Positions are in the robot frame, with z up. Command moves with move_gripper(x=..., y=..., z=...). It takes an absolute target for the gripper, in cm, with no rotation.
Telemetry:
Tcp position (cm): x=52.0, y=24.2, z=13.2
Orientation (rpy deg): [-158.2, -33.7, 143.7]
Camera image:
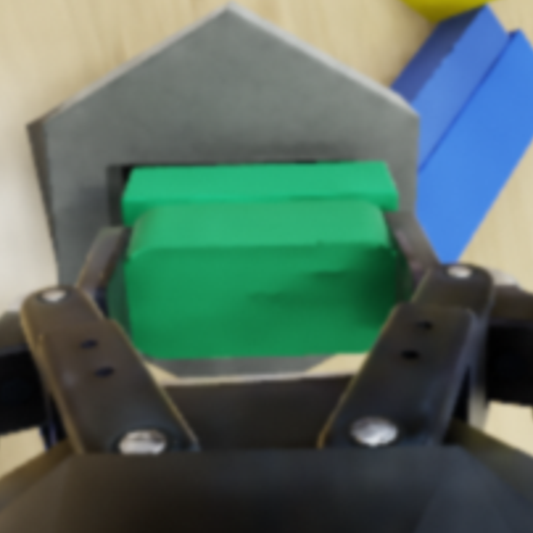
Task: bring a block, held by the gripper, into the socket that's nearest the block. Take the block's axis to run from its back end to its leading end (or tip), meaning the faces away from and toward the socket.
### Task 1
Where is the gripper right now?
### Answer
x=52.0, y=24.2, z=13.2
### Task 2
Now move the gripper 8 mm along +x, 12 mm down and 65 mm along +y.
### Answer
move_gripper(x=52.8, y=30.7, z=12.0)
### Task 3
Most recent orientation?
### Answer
[-158.2, -33.7, 143.7]
